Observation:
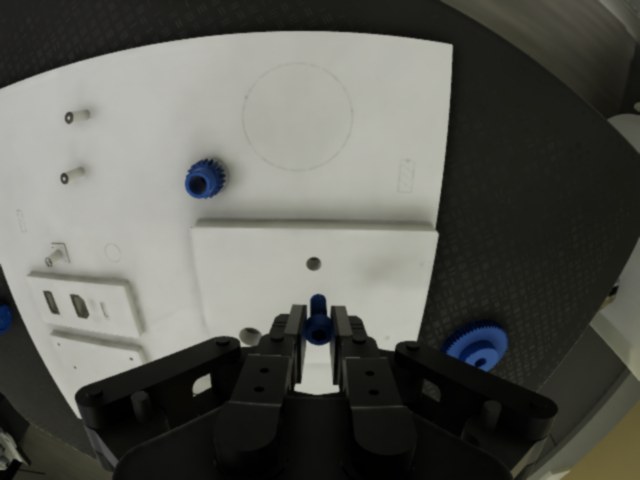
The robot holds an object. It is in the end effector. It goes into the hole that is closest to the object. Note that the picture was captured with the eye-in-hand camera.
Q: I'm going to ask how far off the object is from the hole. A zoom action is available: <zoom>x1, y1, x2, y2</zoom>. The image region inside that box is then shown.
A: <zoom>260, 220, 390, 350</zoom>
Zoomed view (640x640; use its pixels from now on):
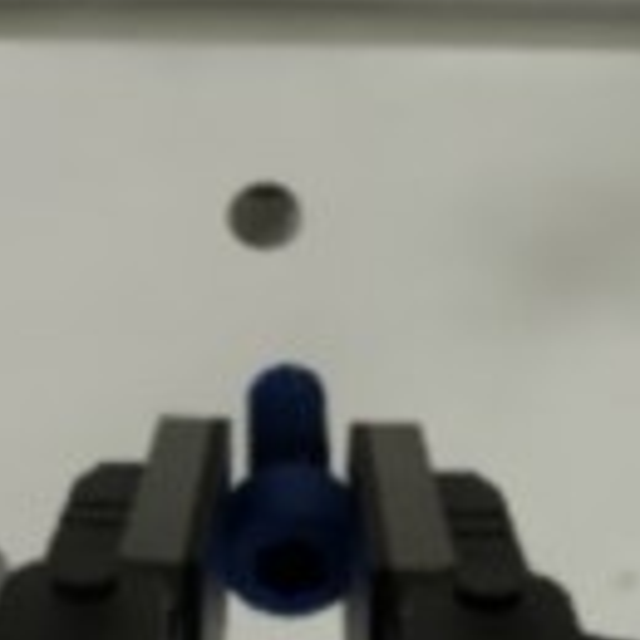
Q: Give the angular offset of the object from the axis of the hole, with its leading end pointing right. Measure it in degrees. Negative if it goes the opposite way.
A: -1
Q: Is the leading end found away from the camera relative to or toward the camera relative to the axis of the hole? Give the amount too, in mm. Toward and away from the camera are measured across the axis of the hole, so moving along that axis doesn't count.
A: Away, 4 mm
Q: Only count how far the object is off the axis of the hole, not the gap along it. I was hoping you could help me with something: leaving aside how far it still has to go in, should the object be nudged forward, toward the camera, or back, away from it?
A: forward
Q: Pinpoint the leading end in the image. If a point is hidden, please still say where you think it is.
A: x=286, y=393
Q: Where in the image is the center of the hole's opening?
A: x=265, y=217
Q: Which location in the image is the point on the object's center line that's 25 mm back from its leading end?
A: x=290, y=543
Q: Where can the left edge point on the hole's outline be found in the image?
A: x=228, y=216
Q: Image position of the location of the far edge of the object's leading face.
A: x=286, y=425
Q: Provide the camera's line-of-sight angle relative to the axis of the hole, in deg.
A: 28 deg
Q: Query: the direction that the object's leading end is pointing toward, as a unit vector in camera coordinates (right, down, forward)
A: [-0.02, -0.40, 0.91]
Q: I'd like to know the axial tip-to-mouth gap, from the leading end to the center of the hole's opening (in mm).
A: 32 mm
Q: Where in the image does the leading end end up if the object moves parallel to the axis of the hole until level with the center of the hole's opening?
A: x=286, y=247
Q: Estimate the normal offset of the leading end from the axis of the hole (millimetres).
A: 5 mm
